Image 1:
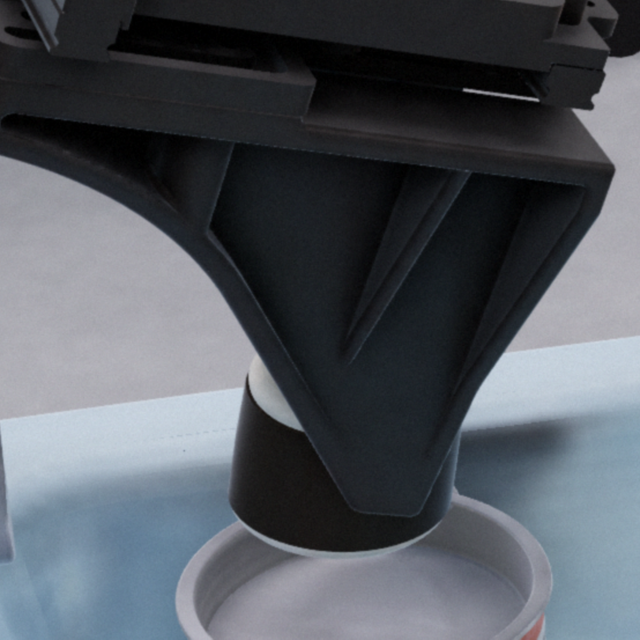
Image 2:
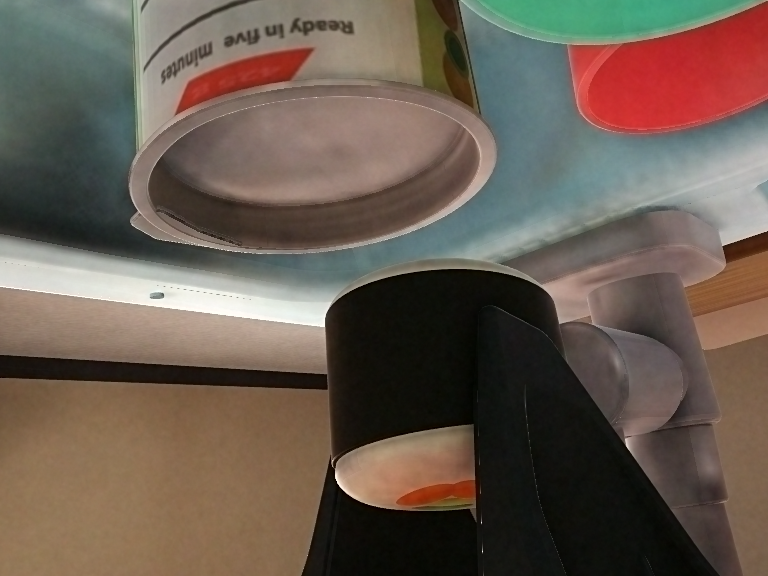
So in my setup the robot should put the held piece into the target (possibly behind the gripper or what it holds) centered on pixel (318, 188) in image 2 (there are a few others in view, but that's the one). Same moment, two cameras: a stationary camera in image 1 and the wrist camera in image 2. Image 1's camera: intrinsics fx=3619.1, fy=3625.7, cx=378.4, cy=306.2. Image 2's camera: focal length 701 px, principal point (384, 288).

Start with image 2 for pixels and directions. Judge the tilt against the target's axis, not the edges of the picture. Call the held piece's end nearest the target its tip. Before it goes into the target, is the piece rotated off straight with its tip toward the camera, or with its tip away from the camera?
It's rotated with its tip away from the camera.
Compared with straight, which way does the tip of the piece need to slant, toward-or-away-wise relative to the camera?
Toward the camera
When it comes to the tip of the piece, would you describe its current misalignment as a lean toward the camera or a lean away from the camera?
Away
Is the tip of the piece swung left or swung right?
It's swung right.
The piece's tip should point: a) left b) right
a
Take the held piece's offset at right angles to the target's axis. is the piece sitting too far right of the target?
yes
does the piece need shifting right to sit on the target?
no
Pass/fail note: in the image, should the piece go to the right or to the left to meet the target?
To the left
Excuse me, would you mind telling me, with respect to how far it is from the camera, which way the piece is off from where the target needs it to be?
Too near the camera
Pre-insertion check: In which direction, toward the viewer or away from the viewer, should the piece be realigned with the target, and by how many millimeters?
Away from the viewer, 8 mm
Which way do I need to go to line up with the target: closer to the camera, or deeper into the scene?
Deeper into the scene.
